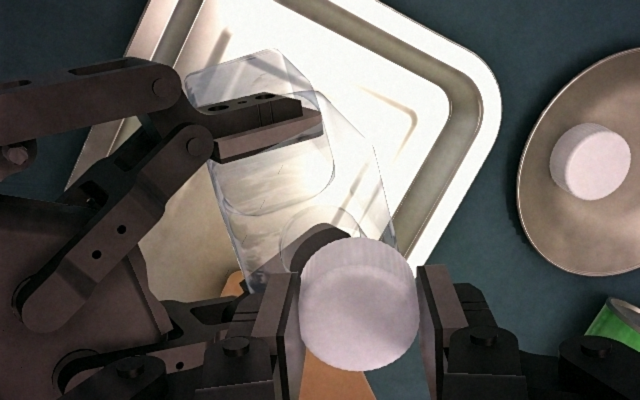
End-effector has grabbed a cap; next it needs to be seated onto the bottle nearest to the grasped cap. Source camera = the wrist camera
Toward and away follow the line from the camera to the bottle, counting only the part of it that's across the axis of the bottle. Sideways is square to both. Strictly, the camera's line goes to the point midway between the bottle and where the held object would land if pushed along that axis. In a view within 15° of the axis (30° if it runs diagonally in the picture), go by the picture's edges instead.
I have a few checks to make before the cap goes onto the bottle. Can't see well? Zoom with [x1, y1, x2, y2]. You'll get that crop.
[200, 150, 450, 400]
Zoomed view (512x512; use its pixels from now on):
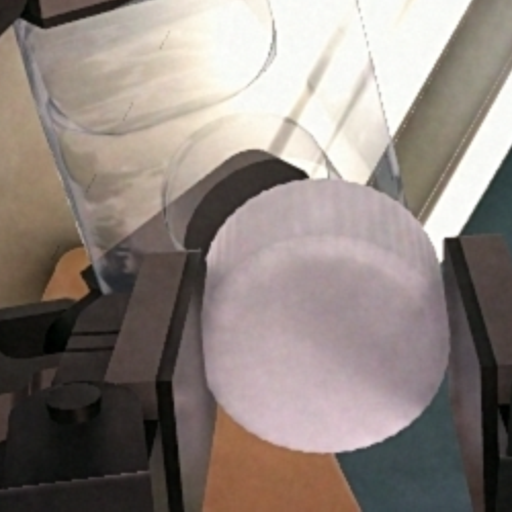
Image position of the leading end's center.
[321, 283]
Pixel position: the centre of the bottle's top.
[245, 190]
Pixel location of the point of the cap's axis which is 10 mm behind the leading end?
[322, 327]
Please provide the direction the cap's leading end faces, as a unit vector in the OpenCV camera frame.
[0.04, -0.39, 0.92]
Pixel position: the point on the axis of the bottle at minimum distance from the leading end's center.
[297, 285]
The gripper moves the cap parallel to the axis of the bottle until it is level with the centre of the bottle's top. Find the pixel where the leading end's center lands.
[267, 189]
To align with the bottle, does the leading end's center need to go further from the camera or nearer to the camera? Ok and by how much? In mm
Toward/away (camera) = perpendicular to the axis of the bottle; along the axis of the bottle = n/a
1.6 mm nearer
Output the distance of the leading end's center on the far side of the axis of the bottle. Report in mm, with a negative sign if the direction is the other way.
+1.6
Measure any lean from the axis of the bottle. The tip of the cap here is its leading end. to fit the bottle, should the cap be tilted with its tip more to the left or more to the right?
left
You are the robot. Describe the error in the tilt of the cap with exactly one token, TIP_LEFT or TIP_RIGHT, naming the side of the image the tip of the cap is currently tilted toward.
TIP_RIGHT
